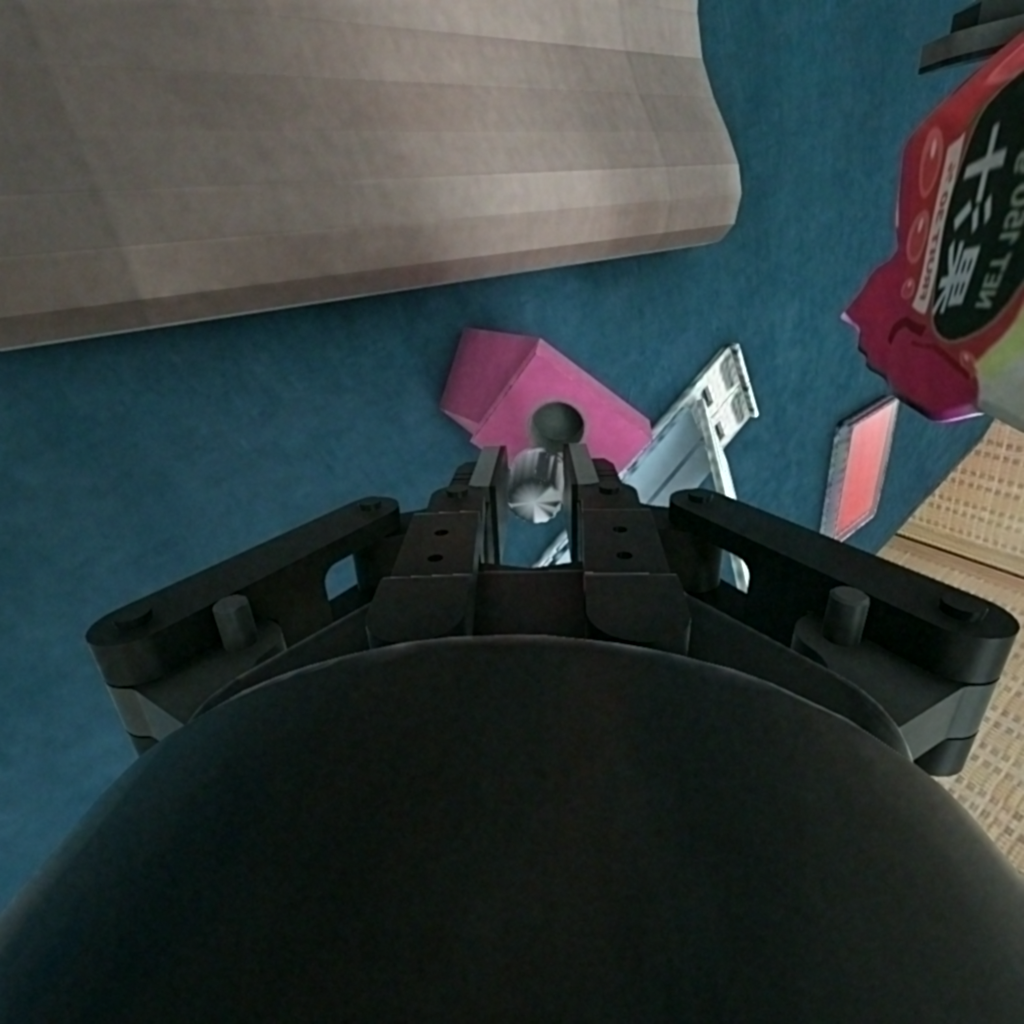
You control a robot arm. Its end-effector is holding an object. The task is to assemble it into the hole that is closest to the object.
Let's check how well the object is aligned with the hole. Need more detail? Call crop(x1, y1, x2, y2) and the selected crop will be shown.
crop(460, 370, 640, 550)
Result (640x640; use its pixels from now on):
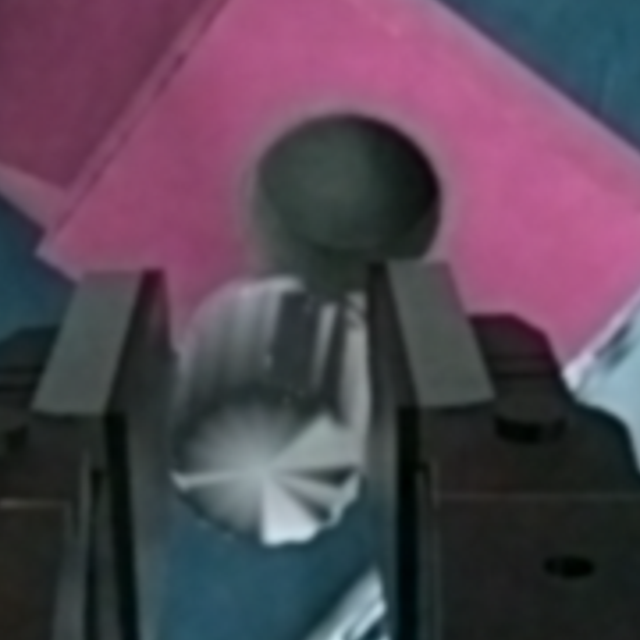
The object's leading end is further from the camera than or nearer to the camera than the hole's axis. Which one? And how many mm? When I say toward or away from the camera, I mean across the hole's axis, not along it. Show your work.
Leading end at [280, 358], hole at [344, 206]
Gap along the axis ≈ 28.2 mm
Pushed straight in, it lands at [306, 224]
Its miss has a component of 24.3 px further from the camera
Scale that way ≈ 9.31 px/mm
Offset = 24.3 / 9.31 = 2.6 mm
Final answer: further, 2.6 mm
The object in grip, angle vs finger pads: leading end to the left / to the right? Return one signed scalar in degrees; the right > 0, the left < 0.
5
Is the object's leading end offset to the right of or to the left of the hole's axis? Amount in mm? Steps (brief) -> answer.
Leading end at [280, 358], hole at [344, 206]
Gap along the axis ≈ 28.2 mm
Pushed straight in, it lands at [306, 224]
Its miss has a component of 34.3 px to the left
Scale that way ≈ 10.09 px/mm
Offset = 34.3 / 10.09 = 3.4 mm
Final answer: left, 3.4 mm
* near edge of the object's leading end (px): [294, 272]
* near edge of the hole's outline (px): [360, 114]
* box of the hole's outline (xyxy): [247, 114, 442, 294]
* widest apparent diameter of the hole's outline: 195 px
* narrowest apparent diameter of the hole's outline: 180 px
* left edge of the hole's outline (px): [247, 190]
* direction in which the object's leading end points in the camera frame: [0.12, -0.56, 0.82]
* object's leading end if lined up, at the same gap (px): [323, 339]
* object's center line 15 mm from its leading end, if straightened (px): [263, 446]
